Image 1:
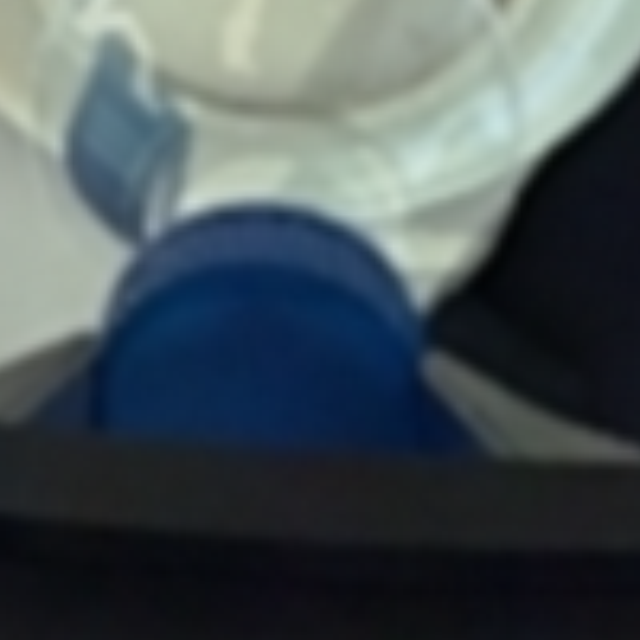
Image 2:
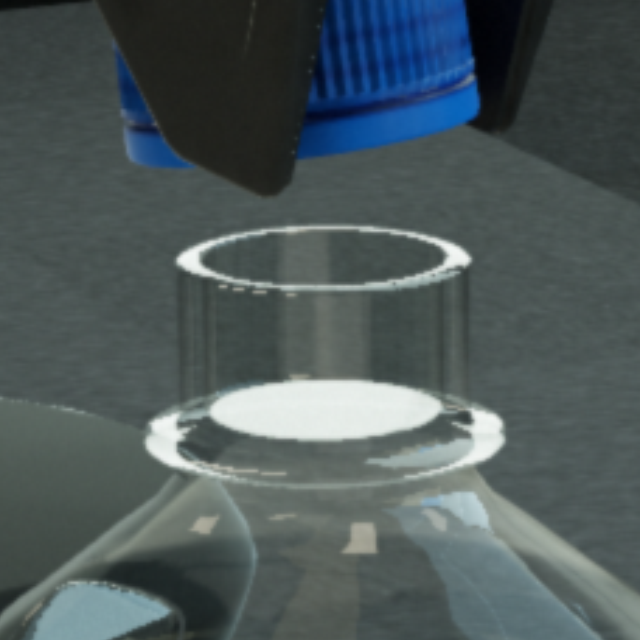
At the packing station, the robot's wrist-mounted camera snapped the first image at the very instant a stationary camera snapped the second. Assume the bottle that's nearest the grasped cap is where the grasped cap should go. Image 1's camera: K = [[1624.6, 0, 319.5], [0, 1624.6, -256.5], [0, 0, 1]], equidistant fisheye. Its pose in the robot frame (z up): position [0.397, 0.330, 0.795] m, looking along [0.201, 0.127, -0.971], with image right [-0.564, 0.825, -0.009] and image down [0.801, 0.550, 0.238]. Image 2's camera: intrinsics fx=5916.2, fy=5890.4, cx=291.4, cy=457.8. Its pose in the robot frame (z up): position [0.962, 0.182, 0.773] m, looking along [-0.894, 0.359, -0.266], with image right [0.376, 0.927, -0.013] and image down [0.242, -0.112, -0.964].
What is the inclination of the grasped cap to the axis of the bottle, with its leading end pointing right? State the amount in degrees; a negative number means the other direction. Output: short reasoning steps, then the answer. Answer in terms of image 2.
Leading end at (303, 134)
10 mm back along its center line: (288, 25)
If it were straight, that would be at (302, 25)
The difference has a component of 13.5 px left
At about 11.15 px/mm, that's 13.5 / 11.15 = 1.2 mm
Its rear end leans asin(1.2 / 10) = 7° that way, so its leading end points right
So: 7
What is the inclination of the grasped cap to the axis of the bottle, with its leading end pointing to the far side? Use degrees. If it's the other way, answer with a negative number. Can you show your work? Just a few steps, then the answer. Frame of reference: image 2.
Leading end at (303, 134)
10 mm back along its center line: (288, 25)
If it were straight, that would be at (302, 25)
The difference has a component of 1.7 px to the far side
At about 2.17 px/mm, that's 1.7 / 2.17 = 0.8 mm
Its rear end leans asin(0.8 / 10) = 5° that way, so its leading end points to the near side
So: -5
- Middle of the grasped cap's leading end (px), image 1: (261, 345)
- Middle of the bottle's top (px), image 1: (262, 302)
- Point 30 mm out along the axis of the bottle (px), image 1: (249, 480)
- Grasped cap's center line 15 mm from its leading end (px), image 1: (254, 417)
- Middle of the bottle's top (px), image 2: (322, 256)
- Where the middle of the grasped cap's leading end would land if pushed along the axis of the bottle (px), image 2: (305, 253)
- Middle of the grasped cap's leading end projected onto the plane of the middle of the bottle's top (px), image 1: (266, 285)
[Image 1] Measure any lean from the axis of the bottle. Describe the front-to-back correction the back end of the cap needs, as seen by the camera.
Leaning away from the camera
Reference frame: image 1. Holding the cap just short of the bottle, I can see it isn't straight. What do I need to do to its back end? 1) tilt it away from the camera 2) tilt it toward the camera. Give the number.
1
